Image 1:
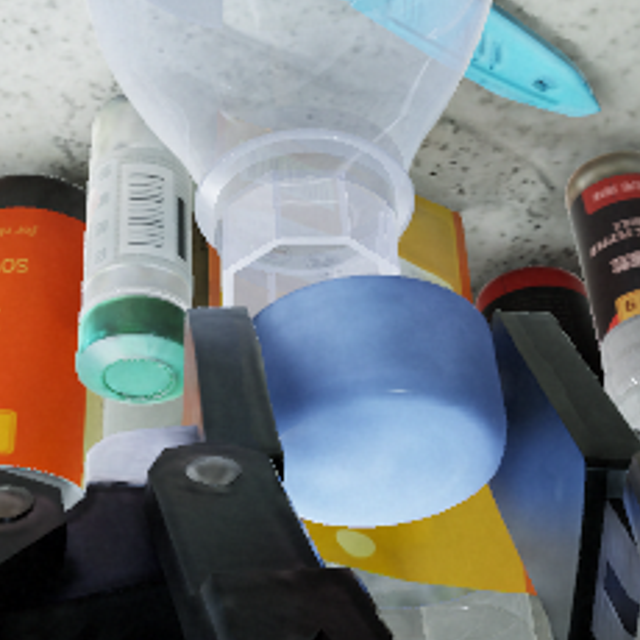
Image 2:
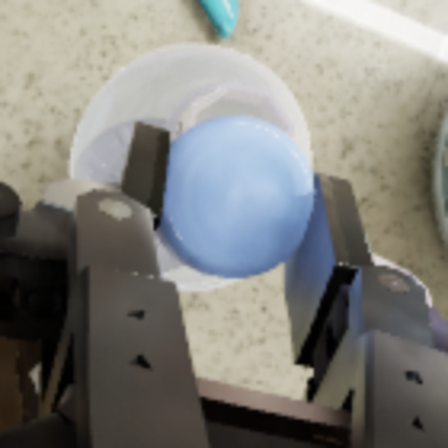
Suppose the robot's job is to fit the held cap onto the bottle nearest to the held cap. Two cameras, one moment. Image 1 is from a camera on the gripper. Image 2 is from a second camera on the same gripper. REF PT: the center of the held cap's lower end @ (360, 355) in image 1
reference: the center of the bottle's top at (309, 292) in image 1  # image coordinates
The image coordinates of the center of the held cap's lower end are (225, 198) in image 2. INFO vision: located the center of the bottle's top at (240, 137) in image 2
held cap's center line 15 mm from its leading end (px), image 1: (375, 462)
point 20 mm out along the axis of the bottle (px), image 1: (318, 414)
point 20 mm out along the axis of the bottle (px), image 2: (258, 124)
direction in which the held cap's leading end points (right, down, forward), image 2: [-0.18, 0.19, 0.97]
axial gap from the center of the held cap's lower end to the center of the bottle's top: 22.1 mm
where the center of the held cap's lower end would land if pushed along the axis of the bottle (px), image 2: (208, 203)
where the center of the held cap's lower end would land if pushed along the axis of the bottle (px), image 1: (346, 216)

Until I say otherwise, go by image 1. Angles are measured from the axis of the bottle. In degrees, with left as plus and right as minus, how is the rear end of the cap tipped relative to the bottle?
-1.8°

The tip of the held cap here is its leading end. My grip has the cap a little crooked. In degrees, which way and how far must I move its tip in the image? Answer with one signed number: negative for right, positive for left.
-1.8°

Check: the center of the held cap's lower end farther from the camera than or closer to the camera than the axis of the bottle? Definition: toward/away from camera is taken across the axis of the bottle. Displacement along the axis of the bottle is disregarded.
closer

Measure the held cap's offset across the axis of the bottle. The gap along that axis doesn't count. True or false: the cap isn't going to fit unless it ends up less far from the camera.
False

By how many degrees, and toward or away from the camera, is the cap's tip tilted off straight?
1.5 degrees, away from the camera.
